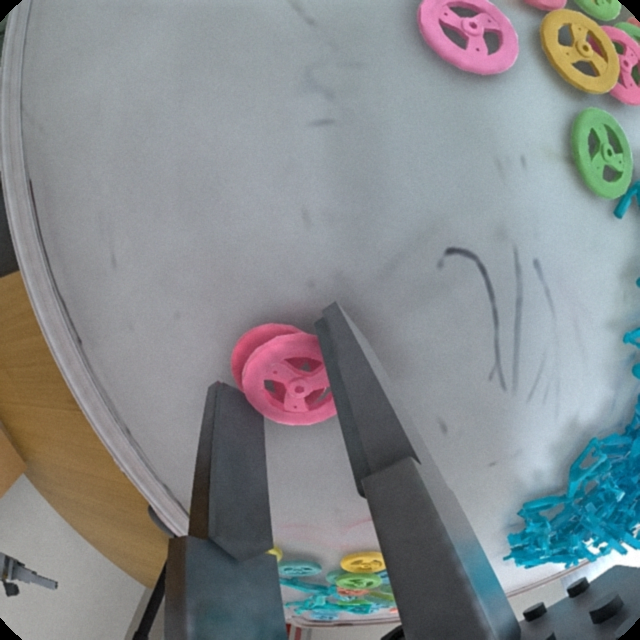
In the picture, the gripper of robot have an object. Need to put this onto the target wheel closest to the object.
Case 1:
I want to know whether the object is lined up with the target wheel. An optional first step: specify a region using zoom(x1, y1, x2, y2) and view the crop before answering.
zoom(210, 180, 510, 480)
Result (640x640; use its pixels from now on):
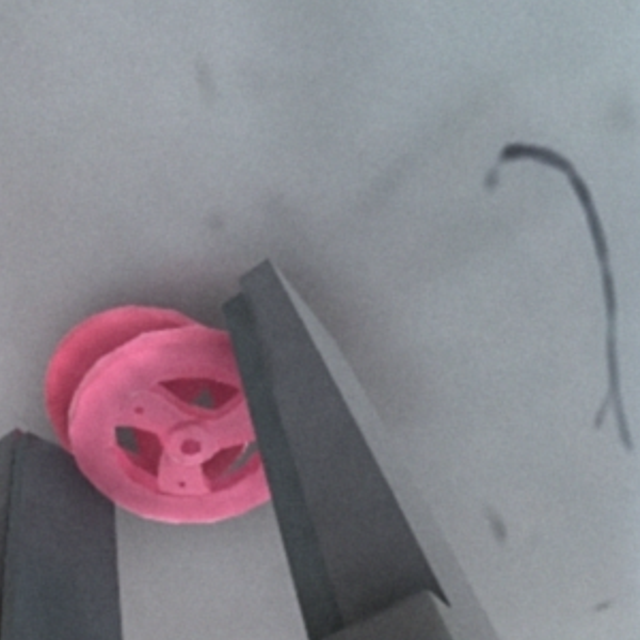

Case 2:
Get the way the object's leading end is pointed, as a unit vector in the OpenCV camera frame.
[-0.08, -0.47, 0.88]

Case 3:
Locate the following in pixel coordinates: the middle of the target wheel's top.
(144, 416)

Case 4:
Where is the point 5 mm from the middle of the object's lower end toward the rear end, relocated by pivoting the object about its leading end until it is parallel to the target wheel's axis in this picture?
(184, 444)

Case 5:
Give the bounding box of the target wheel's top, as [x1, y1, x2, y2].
[43, 319, 250, 498]

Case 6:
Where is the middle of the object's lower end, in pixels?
(189, 422)

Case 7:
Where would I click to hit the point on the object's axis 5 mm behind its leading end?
(190, 447)

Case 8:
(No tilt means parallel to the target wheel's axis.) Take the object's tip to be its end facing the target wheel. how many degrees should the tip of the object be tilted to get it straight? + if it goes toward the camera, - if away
-3°

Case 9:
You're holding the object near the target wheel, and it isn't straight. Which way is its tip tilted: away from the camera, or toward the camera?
toward

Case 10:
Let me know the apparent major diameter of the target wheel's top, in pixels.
212

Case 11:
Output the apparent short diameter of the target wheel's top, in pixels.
175

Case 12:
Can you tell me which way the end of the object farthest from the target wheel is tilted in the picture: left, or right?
Right

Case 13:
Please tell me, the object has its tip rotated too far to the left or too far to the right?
Too far to the left.

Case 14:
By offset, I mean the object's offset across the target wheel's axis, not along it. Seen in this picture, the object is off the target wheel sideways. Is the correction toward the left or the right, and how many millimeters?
Toward the left, 6 mm

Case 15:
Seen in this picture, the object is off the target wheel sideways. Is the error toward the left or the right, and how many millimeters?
Toward the right, 6 mm

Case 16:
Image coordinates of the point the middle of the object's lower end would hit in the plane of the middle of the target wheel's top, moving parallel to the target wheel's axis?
(194, 402)

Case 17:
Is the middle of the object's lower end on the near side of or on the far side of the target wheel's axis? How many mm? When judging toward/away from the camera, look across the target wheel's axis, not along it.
5 mm to the near side

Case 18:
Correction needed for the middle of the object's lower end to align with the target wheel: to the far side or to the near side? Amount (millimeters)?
5 mm to the far side

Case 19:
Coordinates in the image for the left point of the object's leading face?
(74, 397)
